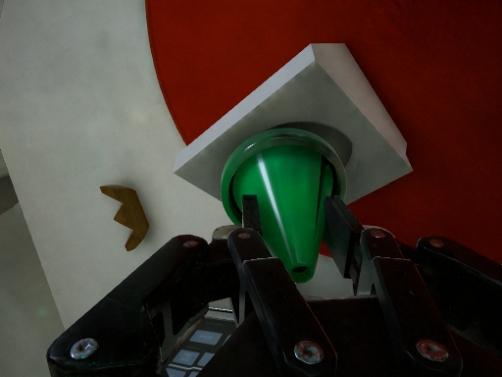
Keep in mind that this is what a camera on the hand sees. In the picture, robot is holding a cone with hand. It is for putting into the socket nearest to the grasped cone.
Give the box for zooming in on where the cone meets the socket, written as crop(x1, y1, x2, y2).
crop(120, 60, 420, 360)
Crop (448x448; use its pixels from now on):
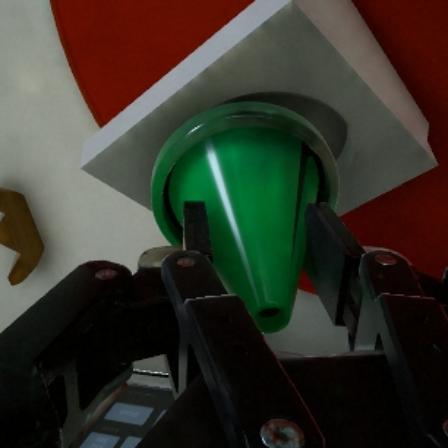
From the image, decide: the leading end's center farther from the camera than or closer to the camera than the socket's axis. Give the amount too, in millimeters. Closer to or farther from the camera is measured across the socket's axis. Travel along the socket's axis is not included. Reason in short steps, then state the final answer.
Leading end at [242, 185], socket at [262, 163]
Gap along the axis ≈ 9.6 mm
Pushed straight in, it lands at [240, 167]
Its miss has a component of 0.9 px farther from the camera
Scale that way ≈ 1.73 px/mm
Offset = 0.9 / 1.73 = 0.5 mm
=> 0.5 mm farther
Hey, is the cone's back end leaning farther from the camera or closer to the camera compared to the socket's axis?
Closer
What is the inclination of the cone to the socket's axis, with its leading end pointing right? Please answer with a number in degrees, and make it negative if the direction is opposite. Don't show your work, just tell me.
-3
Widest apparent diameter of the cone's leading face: 183 px
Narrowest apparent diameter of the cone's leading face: 153 px
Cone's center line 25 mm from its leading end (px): [250, 224]
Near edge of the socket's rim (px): [254, 93]
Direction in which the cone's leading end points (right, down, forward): [-0.04, -0.54, 0.84]
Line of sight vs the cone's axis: 33°
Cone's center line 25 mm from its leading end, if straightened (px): [249, 238]
